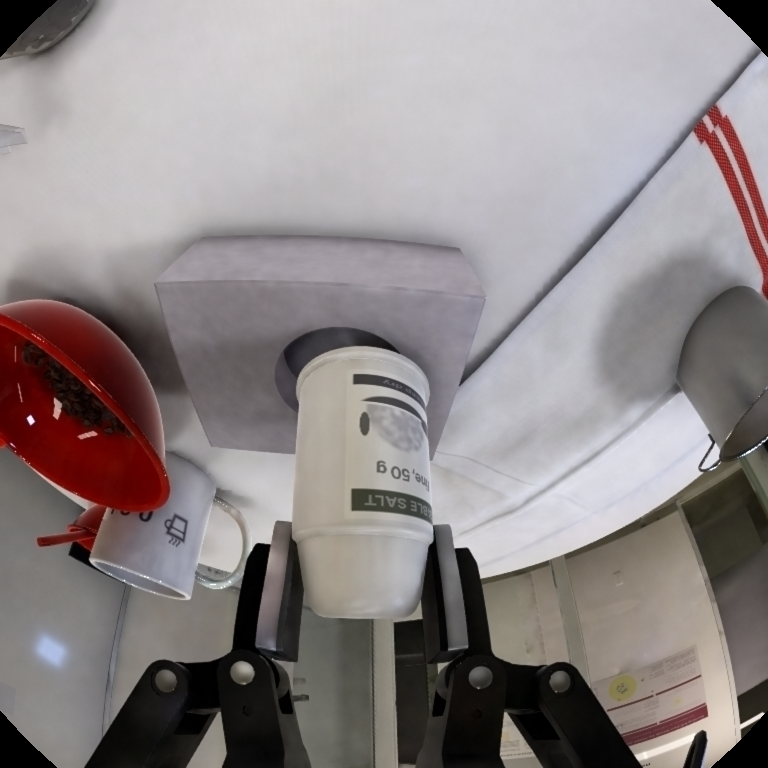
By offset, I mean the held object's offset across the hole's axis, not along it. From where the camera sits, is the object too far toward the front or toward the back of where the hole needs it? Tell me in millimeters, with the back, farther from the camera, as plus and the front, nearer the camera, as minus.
-3 mm

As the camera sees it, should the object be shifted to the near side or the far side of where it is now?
the far side

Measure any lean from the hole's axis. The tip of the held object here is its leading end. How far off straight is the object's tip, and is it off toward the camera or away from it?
8°, toward the camera

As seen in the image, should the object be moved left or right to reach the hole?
Left

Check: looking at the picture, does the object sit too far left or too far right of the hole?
Too far right
